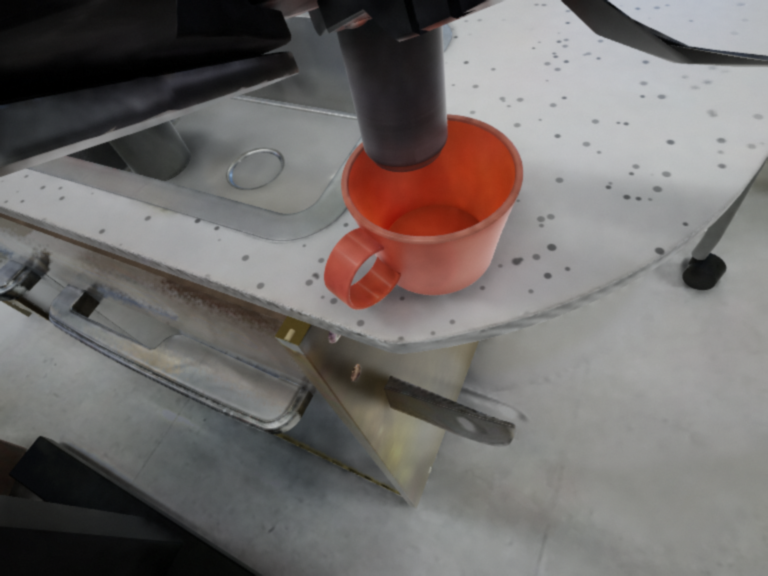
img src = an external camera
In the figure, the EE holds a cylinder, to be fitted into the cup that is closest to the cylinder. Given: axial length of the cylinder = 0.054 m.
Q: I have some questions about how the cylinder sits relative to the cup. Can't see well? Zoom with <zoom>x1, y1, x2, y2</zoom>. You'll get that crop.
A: <zoom>210, 0, 530, 320</zoom>
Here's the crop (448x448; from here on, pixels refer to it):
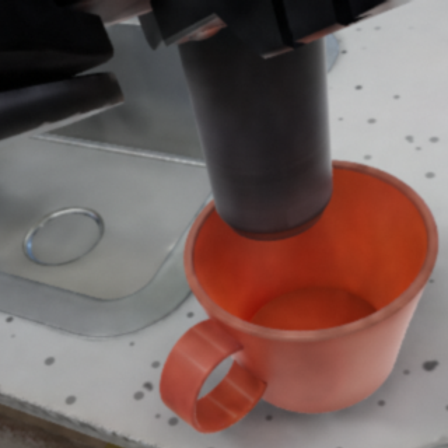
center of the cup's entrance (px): (306, 238)
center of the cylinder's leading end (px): (275, 207)
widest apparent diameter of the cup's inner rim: 236 px
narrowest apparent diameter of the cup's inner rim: 163 px
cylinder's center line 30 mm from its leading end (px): (257, 81)
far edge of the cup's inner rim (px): (298, 165)
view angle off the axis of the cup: 47.6°
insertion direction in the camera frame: [0.14, 0.54, 0.83]
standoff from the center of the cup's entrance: 2.2 mm
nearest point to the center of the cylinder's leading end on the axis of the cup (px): (306, 231)
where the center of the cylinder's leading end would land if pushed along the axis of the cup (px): (276, 215)

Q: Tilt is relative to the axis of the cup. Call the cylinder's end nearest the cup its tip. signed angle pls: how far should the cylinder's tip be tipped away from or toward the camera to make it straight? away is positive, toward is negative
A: +2.9°

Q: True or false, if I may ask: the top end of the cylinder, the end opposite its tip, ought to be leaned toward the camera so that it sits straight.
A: True

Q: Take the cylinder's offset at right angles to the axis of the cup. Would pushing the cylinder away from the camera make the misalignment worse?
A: Yes

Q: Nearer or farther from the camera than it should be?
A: farther
